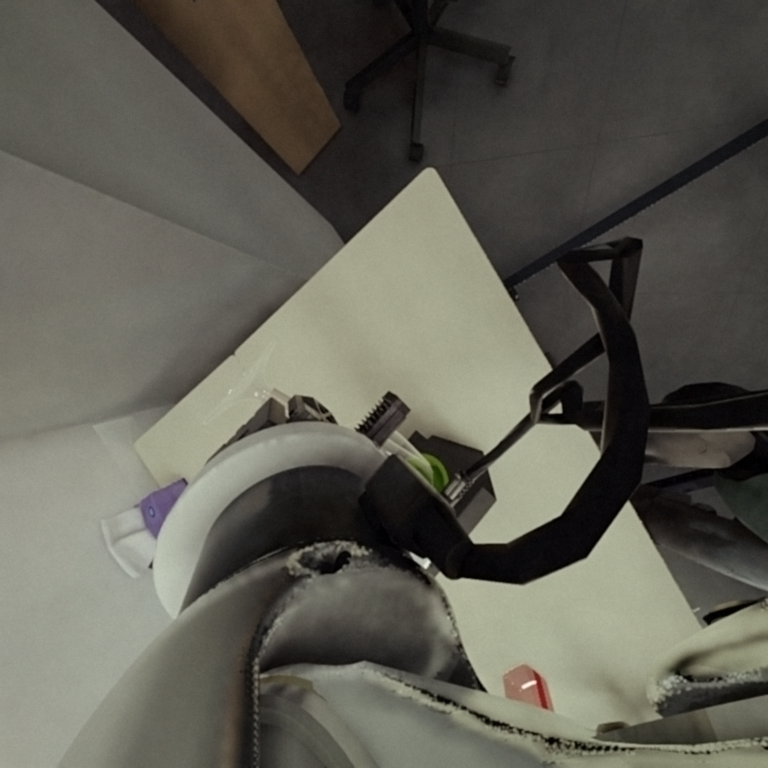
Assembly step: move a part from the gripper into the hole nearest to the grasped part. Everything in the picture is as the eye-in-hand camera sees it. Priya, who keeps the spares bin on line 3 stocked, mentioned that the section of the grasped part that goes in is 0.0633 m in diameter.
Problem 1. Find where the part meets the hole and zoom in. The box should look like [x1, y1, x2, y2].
[200, 310, 510, 620]
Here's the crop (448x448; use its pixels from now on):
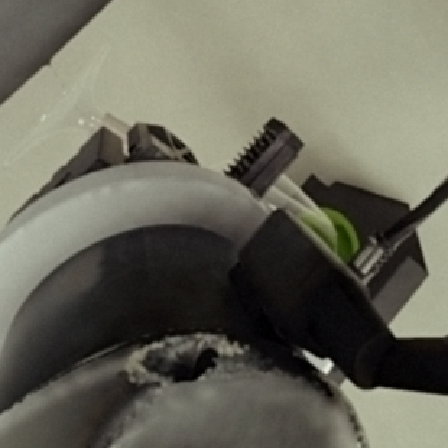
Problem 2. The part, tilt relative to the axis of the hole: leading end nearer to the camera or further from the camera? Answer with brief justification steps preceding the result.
Leading end at (303, 252)
50 mm back along its center line: (251, 220)
If it were straight, that would be at (259, 223)
The difference has a component of 9.9 px further from the camera
At about 1.13 px/mm, that's 9.9 / 1.13 = 8.8 mm
Its back end leans asin(8.8 / 50) = 10° that way, so its leading end points nearer to the camera
Answer: nearer
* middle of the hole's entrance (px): (311, 257)
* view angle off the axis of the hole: 36°
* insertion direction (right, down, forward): [0.59, 0.59, 0.55]
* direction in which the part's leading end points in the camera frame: [0.70, 0.58, 0.41]
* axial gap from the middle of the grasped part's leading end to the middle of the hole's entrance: 9.1 mm
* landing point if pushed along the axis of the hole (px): (310, 256)
